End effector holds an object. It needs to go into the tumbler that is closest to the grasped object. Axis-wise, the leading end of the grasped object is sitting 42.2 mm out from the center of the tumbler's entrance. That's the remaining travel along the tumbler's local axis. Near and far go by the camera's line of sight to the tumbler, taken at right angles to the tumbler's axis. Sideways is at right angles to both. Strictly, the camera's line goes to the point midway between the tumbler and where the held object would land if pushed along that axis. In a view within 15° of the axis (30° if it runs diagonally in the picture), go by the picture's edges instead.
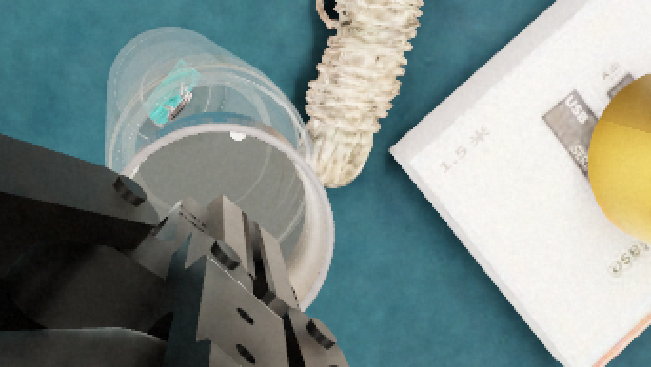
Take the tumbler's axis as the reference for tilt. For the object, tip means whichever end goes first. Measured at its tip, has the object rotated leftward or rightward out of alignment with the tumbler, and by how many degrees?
Rightward, 7°
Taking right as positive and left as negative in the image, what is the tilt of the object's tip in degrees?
7°
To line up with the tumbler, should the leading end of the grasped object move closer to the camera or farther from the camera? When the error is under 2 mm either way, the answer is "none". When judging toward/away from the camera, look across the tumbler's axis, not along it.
farther
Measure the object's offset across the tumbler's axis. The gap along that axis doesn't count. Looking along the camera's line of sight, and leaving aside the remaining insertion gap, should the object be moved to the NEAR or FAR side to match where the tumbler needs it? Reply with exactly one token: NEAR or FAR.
FAR
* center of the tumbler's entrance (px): (216, 173)
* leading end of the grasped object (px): (217, 207)
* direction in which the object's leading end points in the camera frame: [-0.06, -0.09, 0.99]
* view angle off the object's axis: 18°
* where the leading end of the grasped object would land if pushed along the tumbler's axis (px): (197, 165)
